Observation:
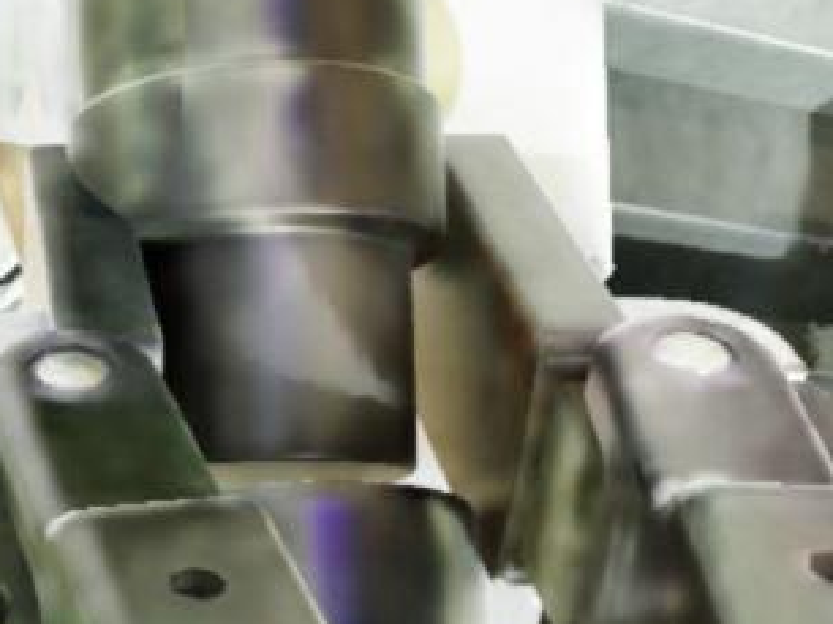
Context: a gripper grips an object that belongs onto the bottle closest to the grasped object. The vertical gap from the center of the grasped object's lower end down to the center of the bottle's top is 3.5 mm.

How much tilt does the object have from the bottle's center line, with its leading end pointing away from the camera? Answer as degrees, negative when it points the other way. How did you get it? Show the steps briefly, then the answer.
If it were straight, the object would be seen about 84° from end-on
It's seen about 78° from end-on
Its back end leans 84 - 78 = 6° toward the camera, so its leading end points away from the camera
=> 6

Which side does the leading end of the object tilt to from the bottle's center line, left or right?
left

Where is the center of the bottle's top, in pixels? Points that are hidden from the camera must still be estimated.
(261, 479)

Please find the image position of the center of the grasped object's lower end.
(287, 522)

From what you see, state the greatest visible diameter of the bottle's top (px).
308 px

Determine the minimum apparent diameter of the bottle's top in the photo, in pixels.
37 px

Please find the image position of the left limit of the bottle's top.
(106, 485)

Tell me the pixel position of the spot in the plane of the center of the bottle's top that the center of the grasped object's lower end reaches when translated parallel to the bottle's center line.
(286, 478)
